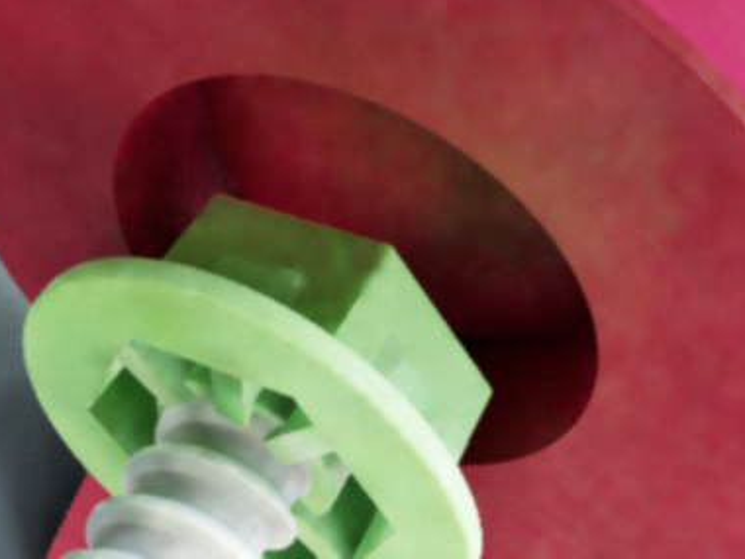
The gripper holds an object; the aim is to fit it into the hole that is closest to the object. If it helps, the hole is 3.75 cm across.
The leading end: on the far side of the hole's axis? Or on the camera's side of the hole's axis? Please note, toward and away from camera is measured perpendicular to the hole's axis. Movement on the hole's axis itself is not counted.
far side

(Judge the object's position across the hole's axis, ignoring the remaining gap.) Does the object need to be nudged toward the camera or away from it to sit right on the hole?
Toward it
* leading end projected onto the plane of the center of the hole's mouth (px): [326, 323]
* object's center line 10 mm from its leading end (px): [254, 434]
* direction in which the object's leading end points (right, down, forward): [0.45, -0.60, 0.66]
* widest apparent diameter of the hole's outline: 537 px
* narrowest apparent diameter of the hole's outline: 314 px
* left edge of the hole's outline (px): [117, 149]

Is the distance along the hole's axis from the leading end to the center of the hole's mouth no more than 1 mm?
yes
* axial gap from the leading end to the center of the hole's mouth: 0.06 cm

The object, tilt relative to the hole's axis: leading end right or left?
right

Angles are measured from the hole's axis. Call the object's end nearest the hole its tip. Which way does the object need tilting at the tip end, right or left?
Left
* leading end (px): [322, 328]

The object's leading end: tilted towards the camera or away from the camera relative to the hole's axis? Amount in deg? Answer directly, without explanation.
1° towards
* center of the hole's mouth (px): [340, 287]
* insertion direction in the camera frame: [0.42, -0.60, 0.68]
